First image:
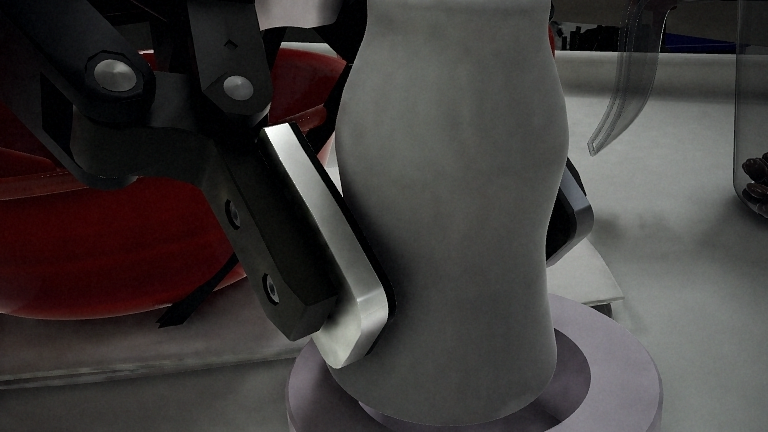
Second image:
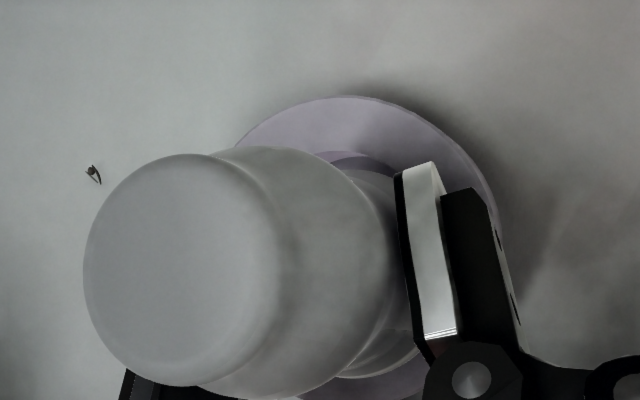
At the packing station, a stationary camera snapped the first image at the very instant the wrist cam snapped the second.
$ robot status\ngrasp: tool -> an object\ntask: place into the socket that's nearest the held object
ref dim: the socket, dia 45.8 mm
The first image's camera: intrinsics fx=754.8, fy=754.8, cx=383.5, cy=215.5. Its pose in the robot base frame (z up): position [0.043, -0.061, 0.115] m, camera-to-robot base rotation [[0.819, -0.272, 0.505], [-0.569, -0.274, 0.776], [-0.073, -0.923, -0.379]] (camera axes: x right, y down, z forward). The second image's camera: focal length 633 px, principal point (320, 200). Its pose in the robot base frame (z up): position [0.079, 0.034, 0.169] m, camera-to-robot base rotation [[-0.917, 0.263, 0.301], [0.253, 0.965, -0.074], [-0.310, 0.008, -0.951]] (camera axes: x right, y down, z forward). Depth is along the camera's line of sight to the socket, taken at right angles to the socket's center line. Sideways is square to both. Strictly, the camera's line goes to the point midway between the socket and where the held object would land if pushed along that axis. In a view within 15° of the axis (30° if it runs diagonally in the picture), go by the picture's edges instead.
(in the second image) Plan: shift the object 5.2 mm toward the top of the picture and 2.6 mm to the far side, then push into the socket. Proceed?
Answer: Not yet. Swing the object's rear end 7° toward the bottom of the picture, pivoting on its leading end. Then make that move, and push it straight in.
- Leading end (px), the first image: (438, 345)
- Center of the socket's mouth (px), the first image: (468, 367)
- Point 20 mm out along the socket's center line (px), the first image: (465, 275)
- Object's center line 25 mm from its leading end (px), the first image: (445, 233)
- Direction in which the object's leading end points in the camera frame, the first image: [-0.01, 0.88, 0.47]
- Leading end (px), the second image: (349, 271)
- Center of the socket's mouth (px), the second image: (335, 251)
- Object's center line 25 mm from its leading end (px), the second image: (307, 270)
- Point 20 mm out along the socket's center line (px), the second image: (306, 260)
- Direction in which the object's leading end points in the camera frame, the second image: [0.35, 0.11, 0.93]
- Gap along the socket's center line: 4.1 mm
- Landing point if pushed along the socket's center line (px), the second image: (354, 269)
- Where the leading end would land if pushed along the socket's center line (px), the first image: (439, 362)
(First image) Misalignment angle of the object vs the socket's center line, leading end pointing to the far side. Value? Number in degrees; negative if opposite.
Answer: 5
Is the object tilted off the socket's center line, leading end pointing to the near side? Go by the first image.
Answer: No
